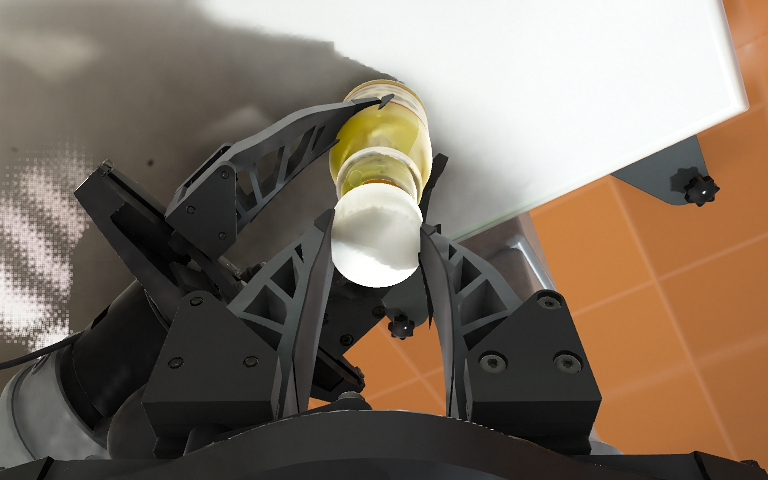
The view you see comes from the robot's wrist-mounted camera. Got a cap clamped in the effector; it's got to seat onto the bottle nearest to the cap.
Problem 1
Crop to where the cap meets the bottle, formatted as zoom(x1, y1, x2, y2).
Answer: zoom(290, 140, 460, 310)
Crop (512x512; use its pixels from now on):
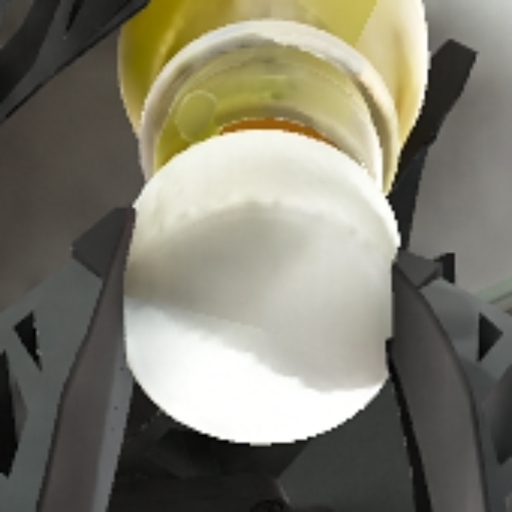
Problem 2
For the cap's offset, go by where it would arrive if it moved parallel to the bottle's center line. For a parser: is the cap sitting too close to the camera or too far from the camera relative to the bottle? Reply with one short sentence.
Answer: It is too far from the camera.
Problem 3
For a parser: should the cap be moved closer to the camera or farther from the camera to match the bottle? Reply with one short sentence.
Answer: It should be moved closer to the camera.
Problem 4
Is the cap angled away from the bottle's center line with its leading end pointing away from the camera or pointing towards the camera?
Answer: away
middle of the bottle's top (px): [260, 200]
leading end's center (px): [262, 253]
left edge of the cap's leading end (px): [124, 247]
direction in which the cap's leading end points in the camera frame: [0.00, -0.50, 0.86]
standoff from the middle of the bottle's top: 6.9 mm
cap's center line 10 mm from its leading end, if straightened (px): [259, 301]
